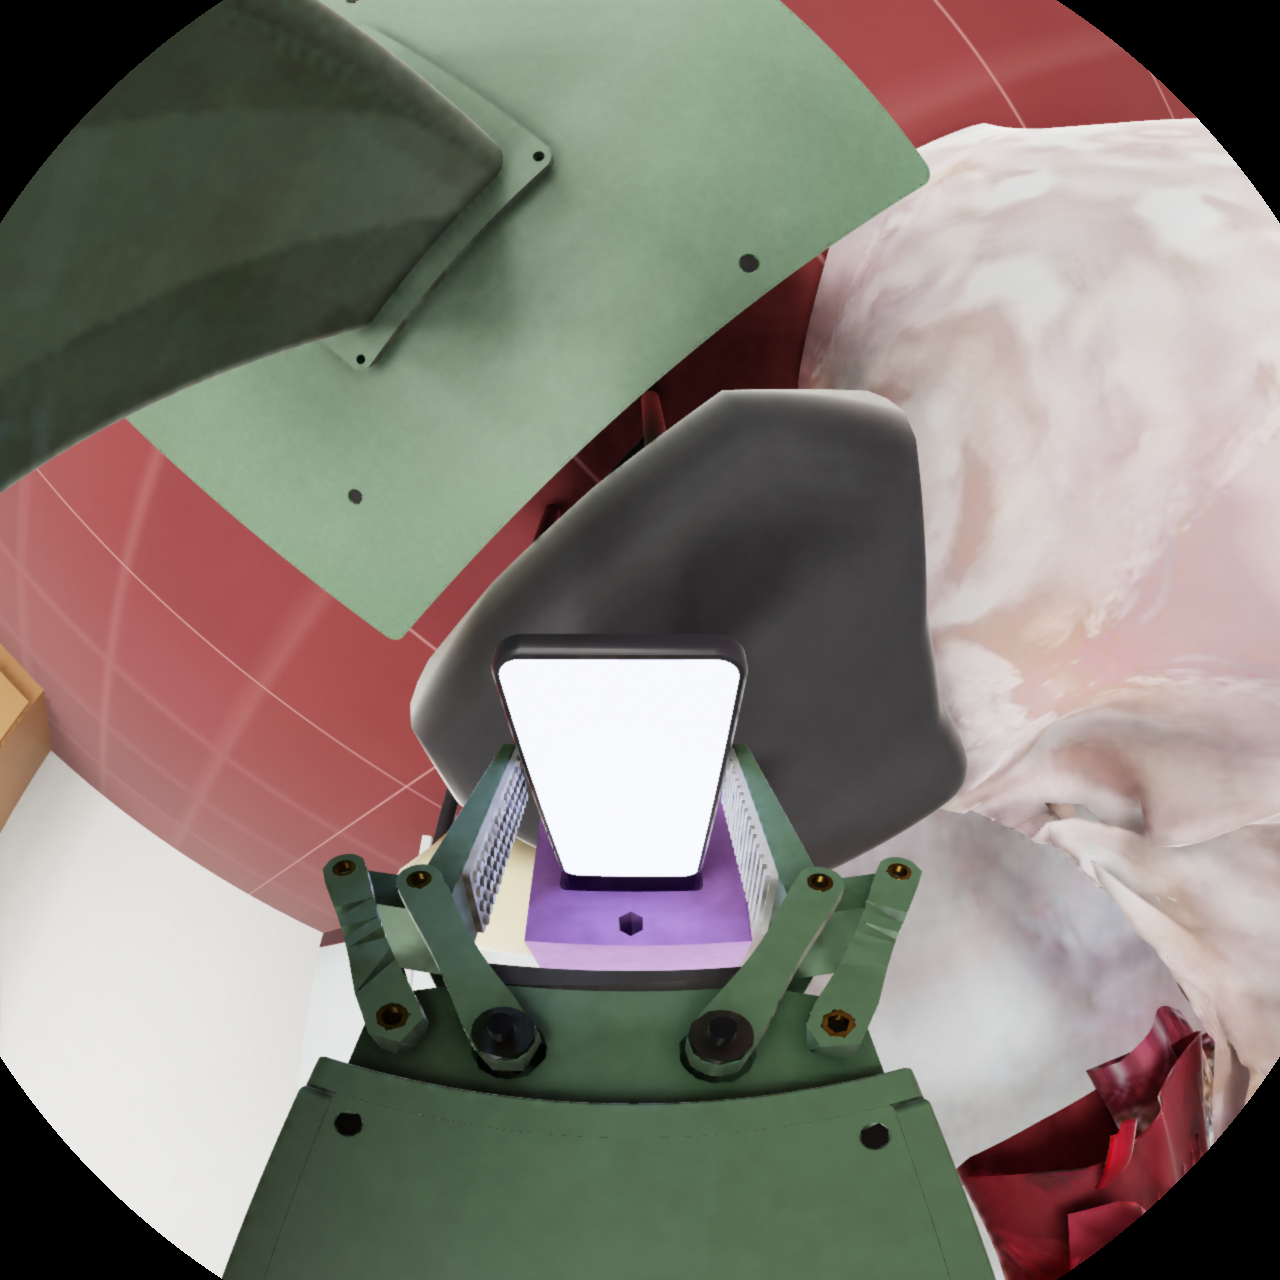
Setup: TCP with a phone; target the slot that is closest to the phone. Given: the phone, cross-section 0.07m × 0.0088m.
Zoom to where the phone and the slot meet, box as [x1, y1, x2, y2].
[300, 530, 790, 1020]
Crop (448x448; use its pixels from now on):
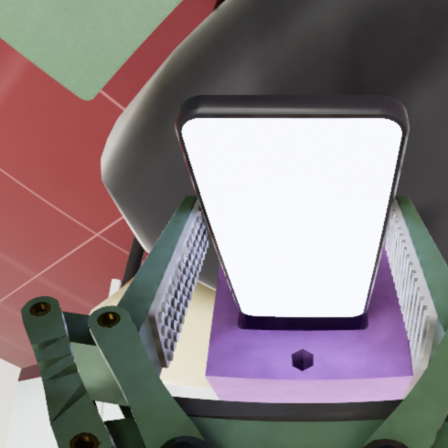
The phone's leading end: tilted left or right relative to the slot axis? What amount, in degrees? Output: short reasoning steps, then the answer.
Leading end at [302, 311]
50 mm back along its center line: [300, 274]
If it were straight, that would be at [300, 264]
The difference has a component of 0.6 px left
At about 2.13 px/mm, that's 0.6 / 2.13 = 0.3 mm
Its tail end leans asin(0.3 / 50) = 0° that way
Answer: 0°
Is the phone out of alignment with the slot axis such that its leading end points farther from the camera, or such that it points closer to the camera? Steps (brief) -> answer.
If it were straight, the phone would be seen about 27° from end-on
It's seen about 21° from end-on
Its tail end leans 27 - 21 = 6° closer to the camera, so its leading end points farther from the camera
Answer: farther
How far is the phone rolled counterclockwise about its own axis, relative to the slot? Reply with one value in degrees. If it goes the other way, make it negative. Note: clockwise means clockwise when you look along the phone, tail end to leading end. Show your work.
Across its leading end, its midline runs from [248, 310] to [357, 311]
Matched to the slot, that would run from [248, 310] to [357, 310]
So it's rolled about 0°
Answer: 0
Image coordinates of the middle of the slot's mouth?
[302, 320]
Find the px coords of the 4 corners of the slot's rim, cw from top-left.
[239, 308], [367, 308], [368, 329], [237, 329]
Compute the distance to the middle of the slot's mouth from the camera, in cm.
28.6 cm
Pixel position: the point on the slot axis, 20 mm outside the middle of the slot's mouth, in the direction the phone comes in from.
[302, 304]
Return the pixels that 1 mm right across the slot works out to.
1.7
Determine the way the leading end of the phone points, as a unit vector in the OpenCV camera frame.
[0.01, 0.72, 0.70]
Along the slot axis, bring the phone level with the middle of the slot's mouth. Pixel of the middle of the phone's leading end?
[303, 320]
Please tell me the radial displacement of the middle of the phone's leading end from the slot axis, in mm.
0.3 mm
